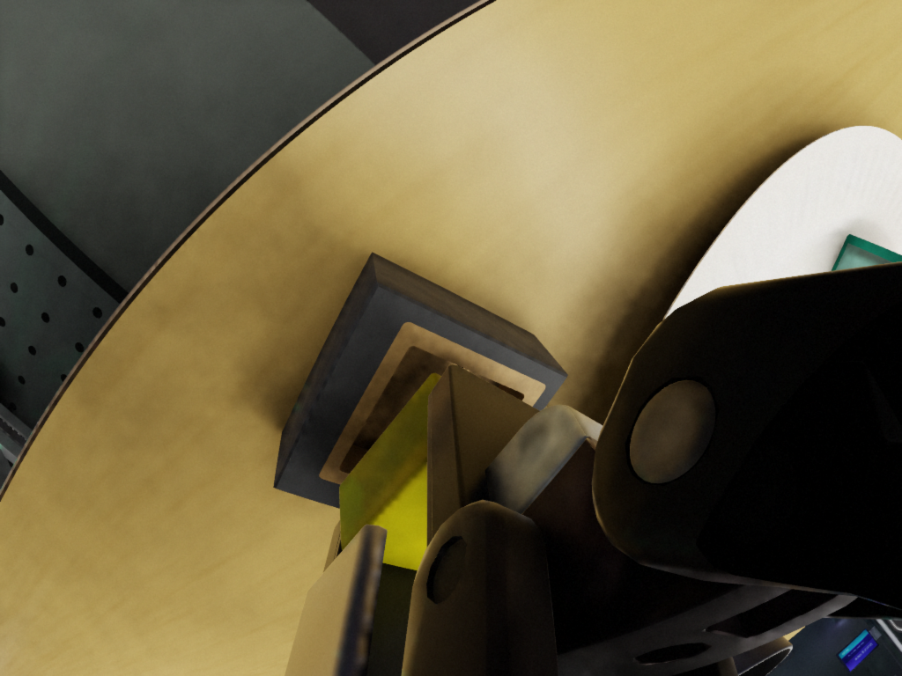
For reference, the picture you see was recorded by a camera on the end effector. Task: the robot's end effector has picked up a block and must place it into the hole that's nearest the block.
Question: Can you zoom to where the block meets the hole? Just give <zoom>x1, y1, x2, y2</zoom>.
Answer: <zoom>280, 310, 620, 650</zoom>
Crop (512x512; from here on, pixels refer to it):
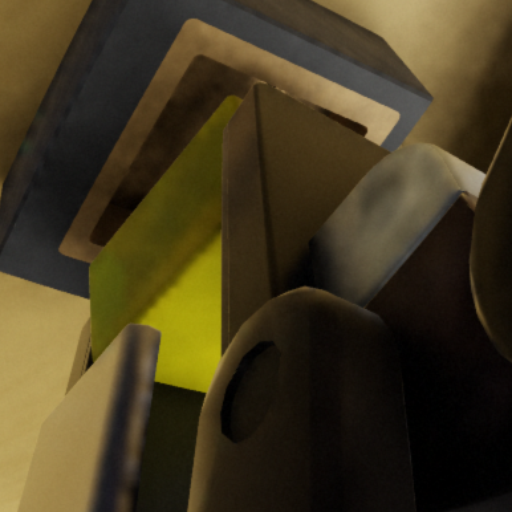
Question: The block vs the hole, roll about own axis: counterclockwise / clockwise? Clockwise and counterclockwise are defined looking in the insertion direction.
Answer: Clockwise
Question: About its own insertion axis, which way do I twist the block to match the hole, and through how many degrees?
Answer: Counterclockwise, through 7.2 degrees.
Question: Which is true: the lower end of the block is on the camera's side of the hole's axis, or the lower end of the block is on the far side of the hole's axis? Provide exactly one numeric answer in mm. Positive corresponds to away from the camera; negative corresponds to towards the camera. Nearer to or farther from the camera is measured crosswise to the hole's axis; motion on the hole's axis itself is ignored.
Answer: 2
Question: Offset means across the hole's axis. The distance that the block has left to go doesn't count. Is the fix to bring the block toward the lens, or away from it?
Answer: Toward the lens, 2 mm.
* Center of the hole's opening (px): [226, 187]
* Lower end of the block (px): [235, 224]
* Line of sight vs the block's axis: 42.5°
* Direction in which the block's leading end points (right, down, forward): [-0.20, -0.43, 0.88]
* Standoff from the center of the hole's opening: 5 mm
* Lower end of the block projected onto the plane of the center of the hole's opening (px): [228, 199]
